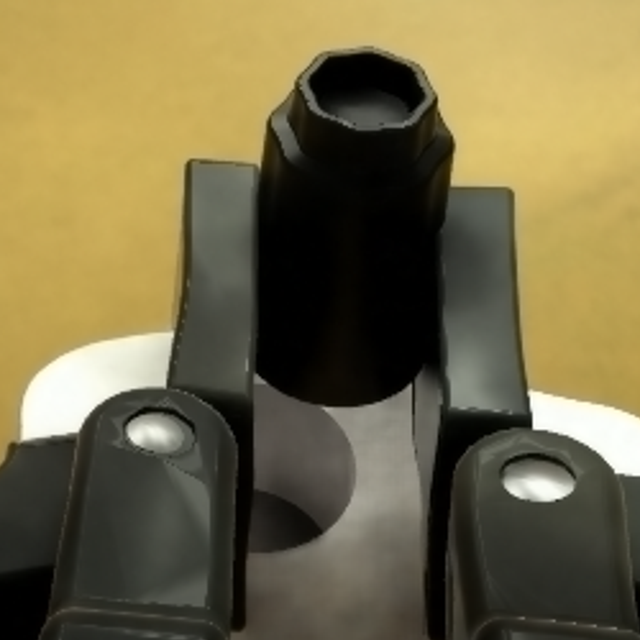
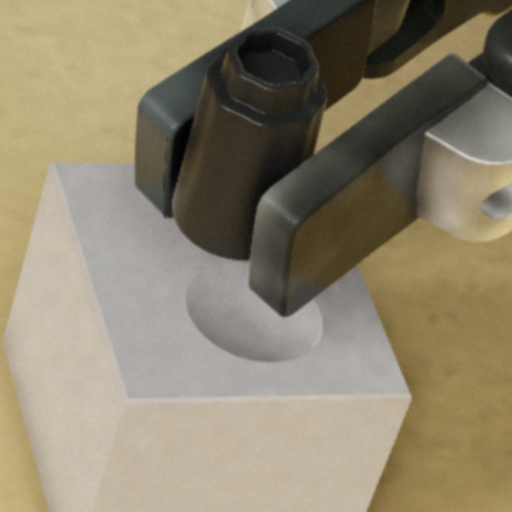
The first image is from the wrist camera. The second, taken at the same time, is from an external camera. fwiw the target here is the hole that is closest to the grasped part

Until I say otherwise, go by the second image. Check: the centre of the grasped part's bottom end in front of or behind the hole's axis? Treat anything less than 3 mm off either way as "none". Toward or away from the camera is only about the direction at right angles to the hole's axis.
none
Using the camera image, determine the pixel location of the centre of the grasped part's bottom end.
(234, 214)
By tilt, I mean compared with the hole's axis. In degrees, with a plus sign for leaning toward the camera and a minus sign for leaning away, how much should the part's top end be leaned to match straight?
-6°
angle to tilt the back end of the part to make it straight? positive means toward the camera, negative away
-6°
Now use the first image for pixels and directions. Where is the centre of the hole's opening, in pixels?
(253, 465)
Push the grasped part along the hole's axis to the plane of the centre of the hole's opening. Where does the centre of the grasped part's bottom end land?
(316, 440)
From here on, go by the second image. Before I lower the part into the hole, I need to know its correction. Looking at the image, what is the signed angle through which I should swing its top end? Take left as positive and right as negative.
-3°
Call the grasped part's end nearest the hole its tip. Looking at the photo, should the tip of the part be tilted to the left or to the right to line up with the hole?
To the left.
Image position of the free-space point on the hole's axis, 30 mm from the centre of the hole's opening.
(310, 147)
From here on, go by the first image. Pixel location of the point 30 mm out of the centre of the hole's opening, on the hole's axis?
(282, 257)
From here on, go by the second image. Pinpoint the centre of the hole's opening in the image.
(254, 311)
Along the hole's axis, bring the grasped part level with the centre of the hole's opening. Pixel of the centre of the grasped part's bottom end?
(207, 295)
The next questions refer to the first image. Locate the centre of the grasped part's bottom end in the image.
(333, 340)
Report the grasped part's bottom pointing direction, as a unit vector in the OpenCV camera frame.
[-0.08, 0.76, 0.65]
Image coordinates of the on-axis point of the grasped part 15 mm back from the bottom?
(349, 216)
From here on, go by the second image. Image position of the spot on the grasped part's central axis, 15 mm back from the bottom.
(254, 135)
